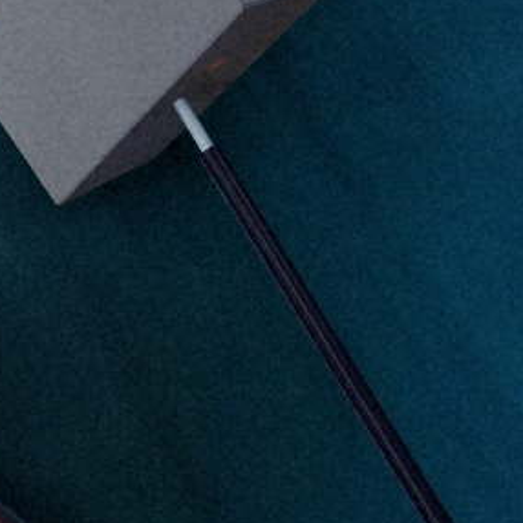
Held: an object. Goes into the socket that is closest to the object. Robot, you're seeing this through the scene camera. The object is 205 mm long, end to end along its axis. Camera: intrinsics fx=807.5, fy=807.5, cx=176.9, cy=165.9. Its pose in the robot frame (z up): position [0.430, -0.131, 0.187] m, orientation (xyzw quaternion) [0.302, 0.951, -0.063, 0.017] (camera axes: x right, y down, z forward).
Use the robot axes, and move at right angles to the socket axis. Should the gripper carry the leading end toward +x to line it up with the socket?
No
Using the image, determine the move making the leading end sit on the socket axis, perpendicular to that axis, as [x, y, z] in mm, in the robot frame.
[-8.3, 0.0, -0.6]
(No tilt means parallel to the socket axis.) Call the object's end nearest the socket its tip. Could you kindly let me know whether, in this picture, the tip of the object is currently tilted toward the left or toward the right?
The tip is tilted toward the right.
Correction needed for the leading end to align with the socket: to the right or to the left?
Right
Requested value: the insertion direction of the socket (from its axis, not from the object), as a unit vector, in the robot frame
[0.00, -1.00, 0.00]
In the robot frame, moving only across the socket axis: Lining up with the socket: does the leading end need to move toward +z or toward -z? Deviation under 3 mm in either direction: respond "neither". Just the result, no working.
neither
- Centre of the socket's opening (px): (212, 66)
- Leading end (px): (178, 101)
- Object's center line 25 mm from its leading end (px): (254, 223)
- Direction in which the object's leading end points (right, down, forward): [-0.52, -0.85, 0.13]
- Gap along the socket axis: 1.7 mm
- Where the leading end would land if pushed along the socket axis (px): (173, 93)
